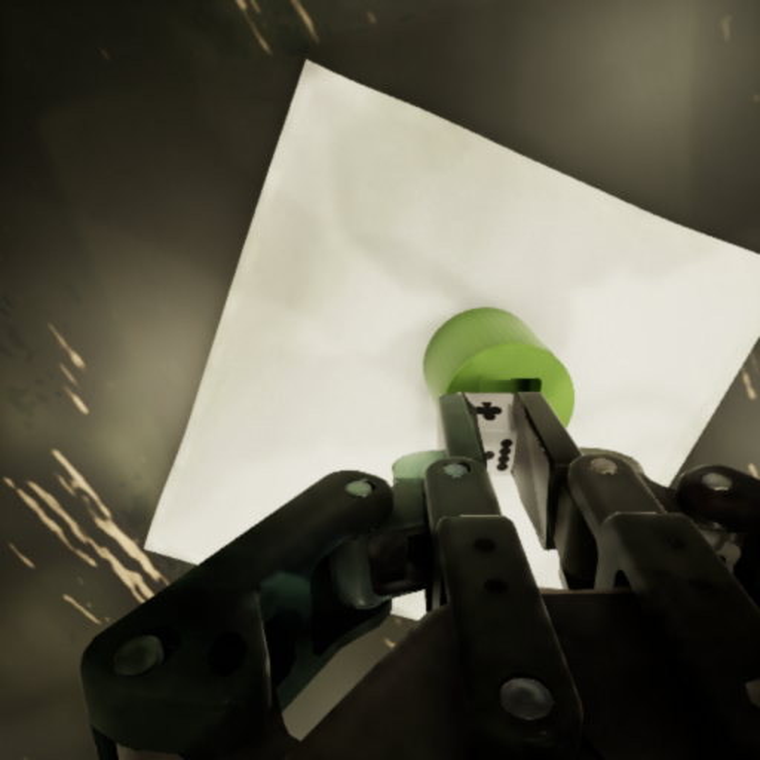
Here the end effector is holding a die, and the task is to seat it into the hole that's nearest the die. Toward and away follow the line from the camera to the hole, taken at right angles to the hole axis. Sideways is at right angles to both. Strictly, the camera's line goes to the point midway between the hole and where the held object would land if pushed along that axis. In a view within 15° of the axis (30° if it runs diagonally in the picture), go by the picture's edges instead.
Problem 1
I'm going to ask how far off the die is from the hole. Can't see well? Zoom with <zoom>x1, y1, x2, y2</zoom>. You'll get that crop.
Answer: <zoom>350, 300, 570, 520</zoom>
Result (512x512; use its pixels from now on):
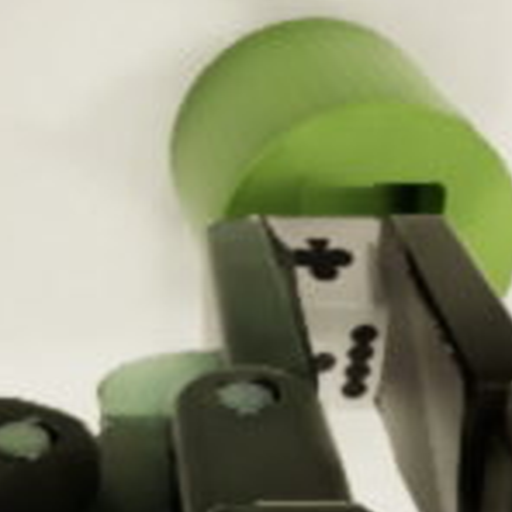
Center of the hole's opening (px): x=368, y=253
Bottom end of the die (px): x=303, y=266
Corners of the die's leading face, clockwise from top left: x=241, y=212, x=380, y=212, x=361, y=317, x=229, y=317
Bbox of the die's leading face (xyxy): [229, 212, 380, 317]
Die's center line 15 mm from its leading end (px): x=322, y=358
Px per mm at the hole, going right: 8.6
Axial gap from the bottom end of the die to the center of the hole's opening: 3 mm
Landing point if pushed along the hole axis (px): x=297, y=255
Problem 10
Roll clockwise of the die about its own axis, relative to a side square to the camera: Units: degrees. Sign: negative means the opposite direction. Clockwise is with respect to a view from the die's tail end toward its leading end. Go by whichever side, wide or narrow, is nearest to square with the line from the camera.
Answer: 15
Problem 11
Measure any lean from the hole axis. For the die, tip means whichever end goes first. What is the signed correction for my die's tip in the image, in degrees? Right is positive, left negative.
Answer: -11°
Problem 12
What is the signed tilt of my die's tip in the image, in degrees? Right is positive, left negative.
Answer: 11°
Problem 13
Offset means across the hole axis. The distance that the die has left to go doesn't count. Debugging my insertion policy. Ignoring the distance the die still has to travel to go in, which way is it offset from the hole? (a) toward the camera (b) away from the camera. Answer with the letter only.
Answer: a
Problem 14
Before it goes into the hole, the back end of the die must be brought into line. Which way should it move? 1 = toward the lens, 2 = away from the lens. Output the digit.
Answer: 1
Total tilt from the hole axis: 16°
